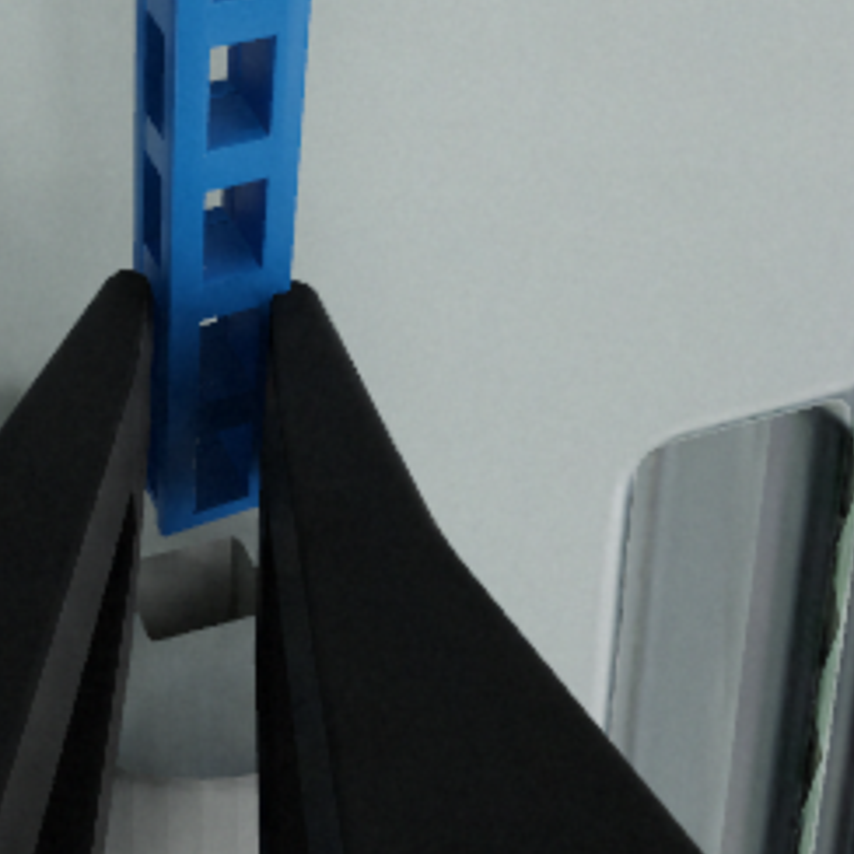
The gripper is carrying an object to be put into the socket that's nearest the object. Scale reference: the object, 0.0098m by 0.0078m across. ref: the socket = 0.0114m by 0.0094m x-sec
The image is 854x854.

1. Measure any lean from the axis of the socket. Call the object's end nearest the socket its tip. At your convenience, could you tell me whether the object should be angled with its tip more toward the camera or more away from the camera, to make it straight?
Toward
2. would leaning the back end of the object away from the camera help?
yes
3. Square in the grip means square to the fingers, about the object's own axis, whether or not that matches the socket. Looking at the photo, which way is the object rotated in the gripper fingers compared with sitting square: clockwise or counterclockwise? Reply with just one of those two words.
counterclockwise
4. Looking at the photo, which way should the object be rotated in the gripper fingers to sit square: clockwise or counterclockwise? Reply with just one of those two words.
clockwise
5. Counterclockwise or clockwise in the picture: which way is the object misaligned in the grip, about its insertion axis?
counterclockwise
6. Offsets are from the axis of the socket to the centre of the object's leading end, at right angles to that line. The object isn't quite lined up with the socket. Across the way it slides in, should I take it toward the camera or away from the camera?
away
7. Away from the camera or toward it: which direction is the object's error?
Toward the camera.
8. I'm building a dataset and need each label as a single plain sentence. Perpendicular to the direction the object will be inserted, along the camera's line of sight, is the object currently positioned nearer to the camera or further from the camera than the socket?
It is positioned nearer to the camera.
